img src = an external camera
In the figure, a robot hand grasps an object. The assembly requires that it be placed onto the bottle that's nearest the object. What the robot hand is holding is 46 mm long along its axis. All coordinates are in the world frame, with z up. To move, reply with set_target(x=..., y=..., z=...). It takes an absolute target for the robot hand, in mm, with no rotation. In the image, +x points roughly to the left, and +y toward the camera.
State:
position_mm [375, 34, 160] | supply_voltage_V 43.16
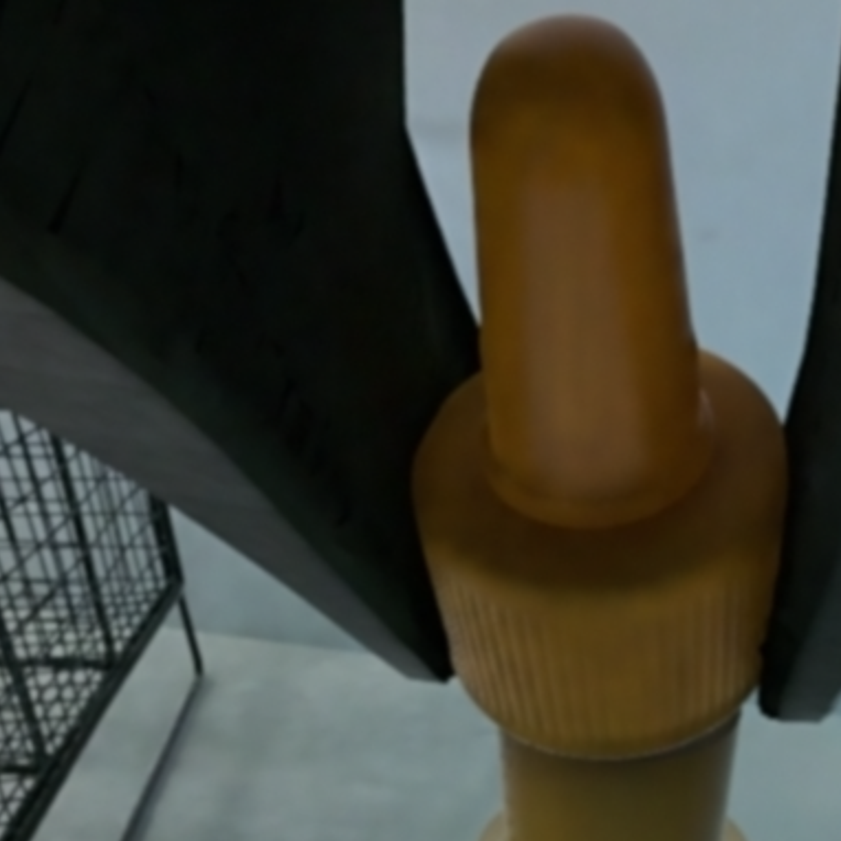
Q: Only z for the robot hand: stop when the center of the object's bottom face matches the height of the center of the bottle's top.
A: set_target(x=375, y=34, z=151)

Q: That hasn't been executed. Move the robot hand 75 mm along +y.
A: set_target(x=375, y=109, z=160)
